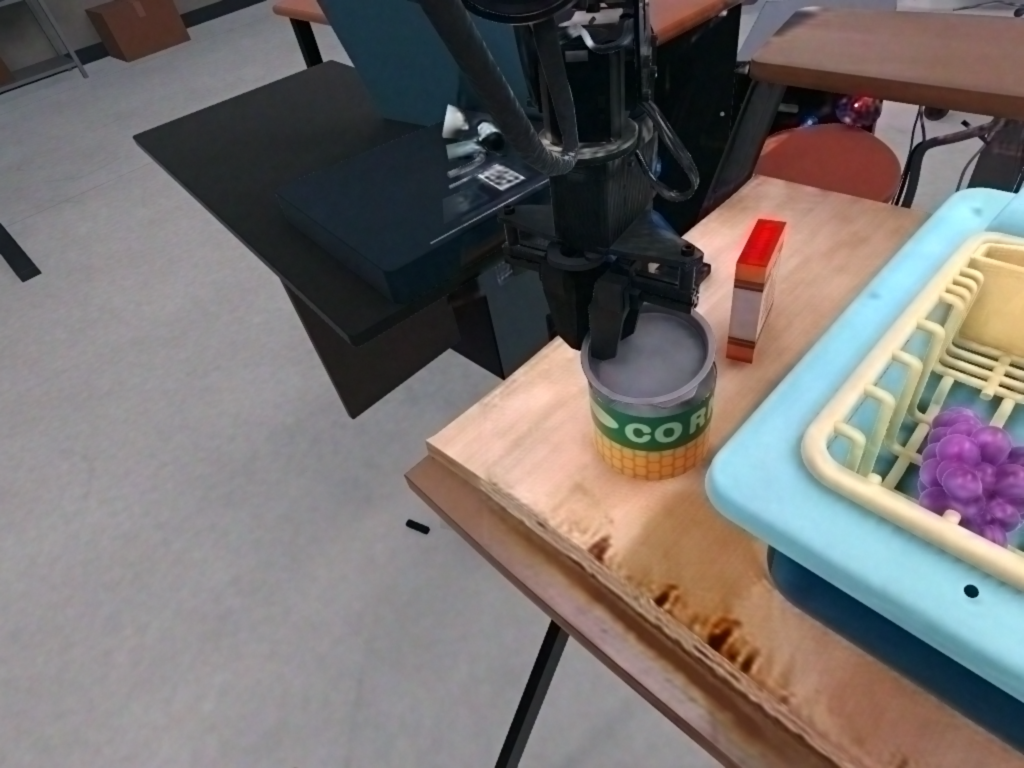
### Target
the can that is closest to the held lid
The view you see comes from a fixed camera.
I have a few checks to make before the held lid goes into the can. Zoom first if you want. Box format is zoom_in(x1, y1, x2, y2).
zoom_in(480, 240, 720, 480)
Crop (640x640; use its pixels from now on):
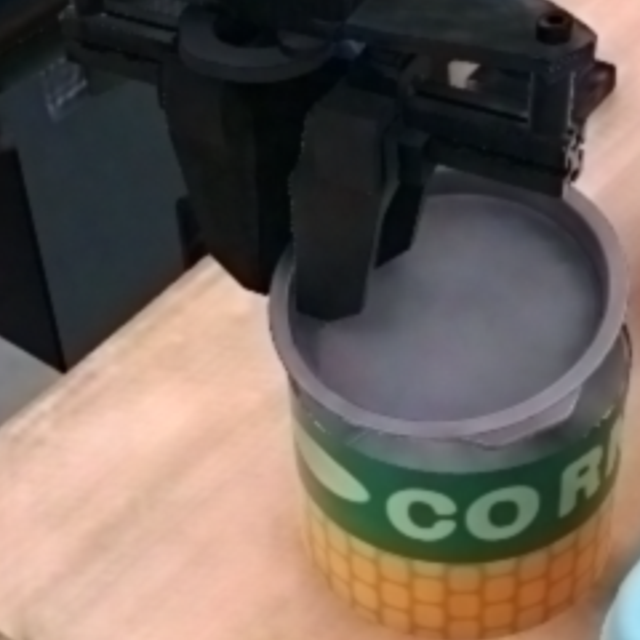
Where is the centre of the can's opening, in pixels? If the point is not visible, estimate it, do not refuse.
[454, 353]
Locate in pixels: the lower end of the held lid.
[446, 315]
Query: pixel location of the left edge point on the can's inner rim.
[292, 354]
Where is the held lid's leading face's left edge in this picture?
[293, 322]
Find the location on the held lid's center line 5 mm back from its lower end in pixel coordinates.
[444, 299]
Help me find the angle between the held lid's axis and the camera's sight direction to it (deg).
37°
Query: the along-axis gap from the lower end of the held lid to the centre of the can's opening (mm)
11.9 mm
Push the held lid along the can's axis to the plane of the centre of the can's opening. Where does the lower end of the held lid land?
[446, 360]
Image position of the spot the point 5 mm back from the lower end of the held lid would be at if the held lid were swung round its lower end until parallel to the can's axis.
[446, 296]
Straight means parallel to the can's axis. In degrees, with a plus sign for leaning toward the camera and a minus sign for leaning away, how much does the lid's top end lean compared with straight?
+10°
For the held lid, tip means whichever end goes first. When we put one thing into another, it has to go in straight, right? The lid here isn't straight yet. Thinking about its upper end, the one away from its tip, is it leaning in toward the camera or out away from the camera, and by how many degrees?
In toward the camera, 10 degrees.
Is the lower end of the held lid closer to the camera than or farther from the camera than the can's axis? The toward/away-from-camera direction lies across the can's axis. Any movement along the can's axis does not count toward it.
Closer
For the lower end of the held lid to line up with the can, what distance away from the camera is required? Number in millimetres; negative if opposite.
1.9
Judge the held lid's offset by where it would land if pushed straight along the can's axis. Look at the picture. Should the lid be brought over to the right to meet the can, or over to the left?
right
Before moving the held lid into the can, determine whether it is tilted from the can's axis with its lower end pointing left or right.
Right
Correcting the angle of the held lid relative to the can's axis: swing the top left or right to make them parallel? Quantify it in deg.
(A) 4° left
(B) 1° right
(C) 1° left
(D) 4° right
D
